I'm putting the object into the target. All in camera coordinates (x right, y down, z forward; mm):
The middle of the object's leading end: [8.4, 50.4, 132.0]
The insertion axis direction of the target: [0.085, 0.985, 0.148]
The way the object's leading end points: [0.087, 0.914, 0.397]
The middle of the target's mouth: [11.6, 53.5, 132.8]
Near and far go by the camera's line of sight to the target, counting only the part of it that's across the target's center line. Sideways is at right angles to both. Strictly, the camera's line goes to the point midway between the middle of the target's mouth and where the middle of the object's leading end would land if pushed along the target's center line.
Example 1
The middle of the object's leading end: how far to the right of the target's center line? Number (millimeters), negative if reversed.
-3.0
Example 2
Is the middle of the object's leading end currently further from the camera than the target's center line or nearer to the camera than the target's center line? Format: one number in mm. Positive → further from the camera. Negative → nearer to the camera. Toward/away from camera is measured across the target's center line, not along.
-0.4
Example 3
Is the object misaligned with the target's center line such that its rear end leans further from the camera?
No
